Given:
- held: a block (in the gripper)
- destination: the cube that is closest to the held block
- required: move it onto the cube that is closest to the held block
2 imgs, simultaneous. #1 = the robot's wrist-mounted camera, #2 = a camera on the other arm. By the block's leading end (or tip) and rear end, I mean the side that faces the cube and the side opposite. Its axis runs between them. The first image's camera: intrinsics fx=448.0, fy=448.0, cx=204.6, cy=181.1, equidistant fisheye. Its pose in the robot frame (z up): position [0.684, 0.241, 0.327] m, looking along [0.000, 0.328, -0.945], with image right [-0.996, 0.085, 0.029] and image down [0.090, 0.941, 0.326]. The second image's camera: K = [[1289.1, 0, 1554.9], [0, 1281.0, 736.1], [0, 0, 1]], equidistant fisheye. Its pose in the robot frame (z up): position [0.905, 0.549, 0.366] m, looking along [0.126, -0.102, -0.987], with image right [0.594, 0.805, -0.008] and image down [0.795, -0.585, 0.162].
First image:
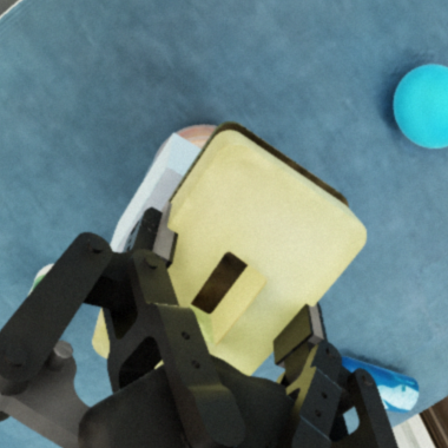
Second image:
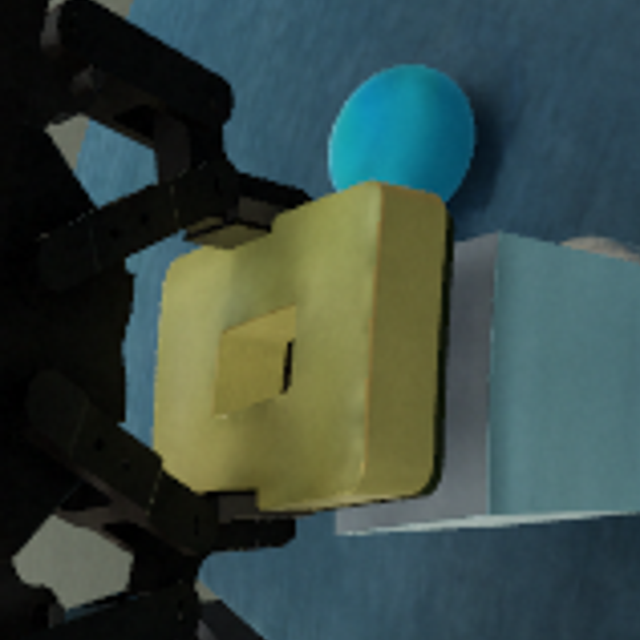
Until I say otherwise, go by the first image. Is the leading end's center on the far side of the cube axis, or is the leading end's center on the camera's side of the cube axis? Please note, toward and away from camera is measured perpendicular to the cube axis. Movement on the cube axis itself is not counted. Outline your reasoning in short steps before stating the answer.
The first image: leading end at (219, 257), cube at (192, 260)
The second image: leading end at (326, 376), cube at (406, 389)
Let g be the gap along the axis, d the offset away from the first image's camera, and s the offset to the right in the first image
s ≈ 12.8 mm
In the first image it looks -1.2 mm out along the axis: 0.49 g + 0.87 d - 0.05 s = -1.2
In the second image it looks 23.4 mm out along the axis: 0.78 g - 0.44 d + 0.44 s = 23.4
Solving: g = 17.0 mm, d = -10.2 mm
=> camera's side
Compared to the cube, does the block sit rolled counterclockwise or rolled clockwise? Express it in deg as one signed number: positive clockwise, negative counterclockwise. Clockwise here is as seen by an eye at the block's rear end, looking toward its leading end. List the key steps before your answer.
Across its leading end, its midline runs from (153, 220) to (279, 290)
Matched to the cube, that would run from (153, 221) to (280, 289)
So it's rolled about 1° clockwise
=> 1
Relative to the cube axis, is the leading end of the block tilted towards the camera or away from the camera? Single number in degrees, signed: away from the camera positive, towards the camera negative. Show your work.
Leading end at (219, 257)
20 mm back along its center line: (222, 281)
If it were straight, that would be at (222, 281)
The difference has a component of 0.1 px away from the camera
At about 2.08 px/mm, that's 0.1 / 2.08 = 0.0 mm
Its rear end leans asin(0.0 / 20) = 0° that way
=> 0
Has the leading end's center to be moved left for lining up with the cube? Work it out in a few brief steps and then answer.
Leading end at (219, 257), cube at (192, 260)
Gap along the axis ≈ 17.0 mm
Pushed straight on, it lands at (217, 240)
Its miss has a component of 26.5 px right
Scale that way ≈ 2.07 px/mm
Offset = 26.5 / 2.07 = 12.8 mm
=> yes
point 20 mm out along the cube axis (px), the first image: (192, 282)
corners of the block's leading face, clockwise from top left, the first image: (224, 113), (352, 198), (215, 364), (97, 307)
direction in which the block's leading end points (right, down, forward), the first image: [-0.03, -0.33, 0.94]
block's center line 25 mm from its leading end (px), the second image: (253, 372)
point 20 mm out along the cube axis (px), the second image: (350, 385)
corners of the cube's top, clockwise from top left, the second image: (341, 277), (499, 228), (488, 517), (334, 537)
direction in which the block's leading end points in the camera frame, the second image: [0.01, -0.16, 0.99]
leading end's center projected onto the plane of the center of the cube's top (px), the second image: (373, 379)
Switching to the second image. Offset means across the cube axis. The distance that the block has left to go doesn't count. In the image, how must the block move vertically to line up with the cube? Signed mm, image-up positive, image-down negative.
-1.9 mm
